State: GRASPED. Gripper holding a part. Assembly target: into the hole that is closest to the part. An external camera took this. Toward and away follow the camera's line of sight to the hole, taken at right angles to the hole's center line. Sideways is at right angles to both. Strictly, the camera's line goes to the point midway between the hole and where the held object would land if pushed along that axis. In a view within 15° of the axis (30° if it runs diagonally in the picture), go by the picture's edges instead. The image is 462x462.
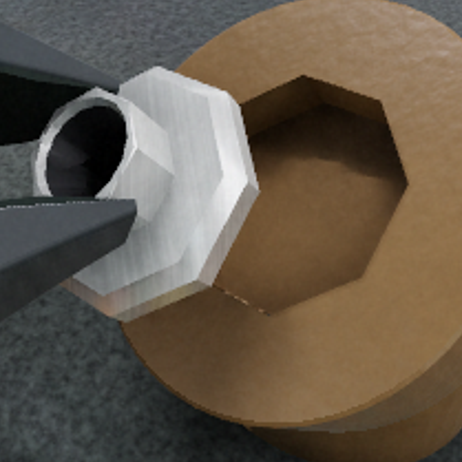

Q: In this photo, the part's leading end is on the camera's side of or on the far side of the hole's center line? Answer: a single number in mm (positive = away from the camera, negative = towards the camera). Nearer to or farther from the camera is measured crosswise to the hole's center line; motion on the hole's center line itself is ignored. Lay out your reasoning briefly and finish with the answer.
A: Leading end at [146, 194], hole at [284, 187]
Gap along the axis ≈ 20.6 mm
Pushed straight in, it lands at [199, 226]
Its miss has a component of 48.5 px away from the camera
Scale that way ≈ 3.75 px/mm
Offset = 48.5 / 3.75 = 12.9 mm
So: 12.9
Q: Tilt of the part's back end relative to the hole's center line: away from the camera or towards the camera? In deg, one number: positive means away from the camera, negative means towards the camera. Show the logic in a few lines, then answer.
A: If it were straight, the part would be seen about 42° from end-on
It's seen about 38° from end-on
Its back end leans 42 - 38 = 4° towards the camera, so its leading end points away from the camera
So: -4
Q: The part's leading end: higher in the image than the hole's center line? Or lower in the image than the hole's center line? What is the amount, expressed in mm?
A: lower, 17.5 mm
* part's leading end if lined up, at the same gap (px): [240, 148]
